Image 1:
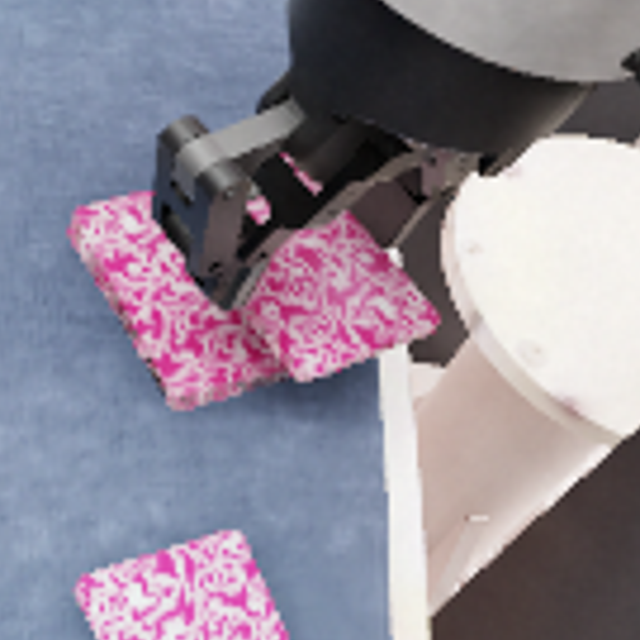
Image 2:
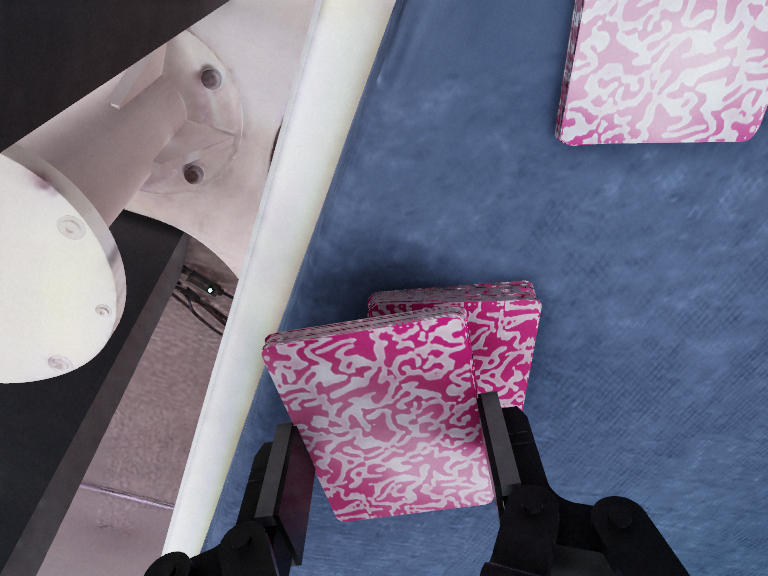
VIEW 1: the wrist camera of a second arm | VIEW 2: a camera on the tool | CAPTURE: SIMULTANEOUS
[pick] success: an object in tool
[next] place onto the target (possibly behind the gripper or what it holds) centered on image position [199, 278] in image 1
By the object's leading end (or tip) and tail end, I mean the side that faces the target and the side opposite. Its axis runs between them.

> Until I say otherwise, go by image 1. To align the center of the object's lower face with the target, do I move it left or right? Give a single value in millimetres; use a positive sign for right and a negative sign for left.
-27.4

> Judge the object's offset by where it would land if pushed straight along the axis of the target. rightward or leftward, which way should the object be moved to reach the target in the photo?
leftward

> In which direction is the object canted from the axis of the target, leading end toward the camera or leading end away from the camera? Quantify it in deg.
Toward, 2.5°

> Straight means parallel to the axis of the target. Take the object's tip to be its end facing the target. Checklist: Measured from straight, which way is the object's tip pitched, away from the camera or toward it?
The tip is pitched 2.5° toward the camera.

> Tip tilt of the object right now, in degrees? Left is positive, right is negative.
+1.9°

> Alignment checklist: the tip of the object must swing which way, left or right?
right

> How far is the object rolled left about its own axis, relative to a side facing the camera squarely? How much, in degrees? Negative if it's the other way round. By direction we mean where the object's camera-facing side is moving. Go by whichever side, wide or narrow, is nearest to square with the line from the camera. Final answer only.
+35.3

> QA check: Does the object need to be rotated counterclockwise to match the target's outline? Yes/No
No

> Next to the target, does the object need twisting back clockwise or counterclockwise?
clockwise
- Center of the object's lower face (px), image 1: (293, 261)
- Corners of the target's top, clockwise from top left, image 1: (69, 208), (224, 171), (330, 358), (172, 398)
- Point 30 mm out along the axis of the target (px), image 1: (212, 233)
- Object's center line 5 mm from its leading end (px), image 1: (297, 253)
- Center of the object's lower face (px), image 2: (391, 422)
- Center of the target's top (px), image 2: (450, 397)
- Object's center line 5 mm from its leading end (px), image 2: (391, 434)
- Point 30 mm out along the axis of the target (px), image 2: (464, 463)
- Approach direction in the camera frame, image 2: [-0.05, -0.56, 0.83]
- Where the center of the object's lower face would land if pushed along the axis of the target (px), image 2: (387, 372)
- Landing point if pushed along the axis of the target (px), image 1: (279, 295)

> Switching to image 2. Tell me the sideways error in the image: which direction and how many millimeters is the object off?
Left, 21.6 mm

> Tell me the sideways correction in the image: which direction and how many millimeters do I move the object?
Right, 21.6 mm
